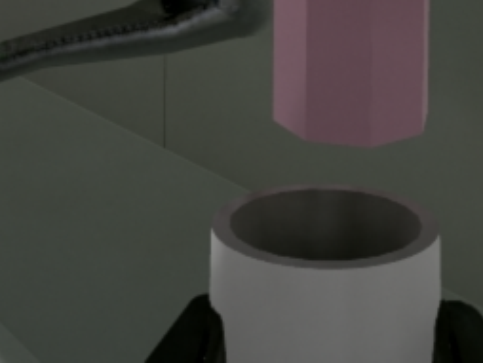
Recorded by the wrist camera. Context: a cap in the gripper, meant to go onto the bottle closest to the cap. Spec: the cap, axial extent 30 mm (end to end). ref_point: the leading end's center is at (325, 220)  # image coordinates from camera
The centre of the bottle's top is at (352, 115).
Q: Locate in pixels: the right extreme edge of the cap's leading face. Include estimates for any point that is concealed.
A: (439, 223)
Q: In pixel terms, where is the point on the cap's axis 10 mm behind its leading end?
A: (324, 322)
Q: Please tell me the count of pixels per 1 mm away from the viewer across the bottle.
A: 3.2
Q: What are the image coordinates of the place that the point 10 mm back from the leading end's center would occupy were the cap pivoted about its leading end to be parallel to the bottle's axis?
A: (324, 315)
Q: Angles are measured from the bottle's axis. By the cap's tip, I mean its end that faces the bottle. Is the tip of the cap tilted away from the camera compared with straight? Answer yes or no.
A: yes
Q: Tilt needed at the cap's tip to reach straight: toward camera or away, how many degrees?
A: Toward, 7°
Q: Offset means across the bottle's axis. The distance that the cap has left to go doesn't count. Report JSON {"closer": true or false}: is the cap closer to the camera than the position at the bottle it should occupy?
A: {"closer": true}
